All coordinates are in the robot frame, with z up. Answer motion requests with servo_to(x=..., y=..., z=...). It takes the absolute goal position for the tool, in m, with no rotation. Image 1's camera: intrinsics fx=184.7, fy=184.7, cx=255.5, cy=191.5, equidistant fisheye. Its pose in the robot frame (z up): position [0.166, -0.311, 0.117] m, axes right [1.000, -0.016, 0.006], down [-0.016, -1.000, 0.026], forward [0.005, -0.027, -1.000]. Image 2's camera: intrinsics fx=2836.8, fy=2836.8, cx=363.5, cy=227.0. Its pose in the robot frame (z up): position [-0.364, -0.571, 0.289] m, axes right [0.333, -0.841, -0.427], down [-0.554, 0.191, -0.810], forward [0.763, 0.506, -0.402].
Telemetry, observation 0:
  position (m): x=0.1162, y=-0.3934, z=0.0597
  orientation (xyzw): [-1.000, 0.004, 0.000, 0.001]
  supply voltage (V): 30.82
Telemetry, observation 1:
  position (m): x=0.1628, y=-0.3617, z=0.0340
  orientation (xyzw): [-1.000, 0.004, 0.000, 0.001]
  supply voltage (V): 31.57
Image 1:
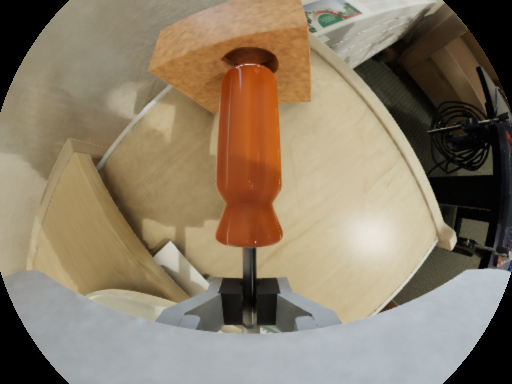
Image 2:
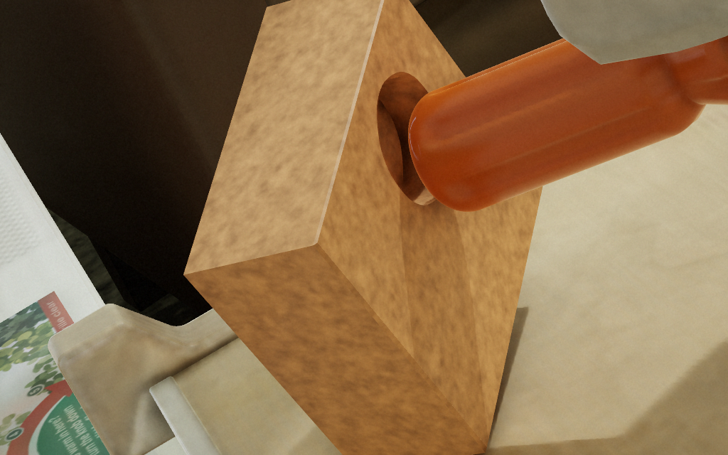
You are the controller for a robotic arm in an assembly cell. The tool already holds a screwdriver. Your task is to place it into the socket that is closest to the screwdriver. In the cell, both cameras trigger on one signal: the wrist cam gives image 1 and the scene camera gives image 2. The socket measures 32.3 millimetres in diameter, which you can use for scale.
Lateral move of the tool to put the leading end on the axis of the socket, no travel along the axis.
servo_to(x=0.1629, y=-0.3617, z=0.0403)

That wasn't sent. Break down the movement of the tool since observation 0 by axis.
x=0.0466, y=0.0317, z=-0.0257
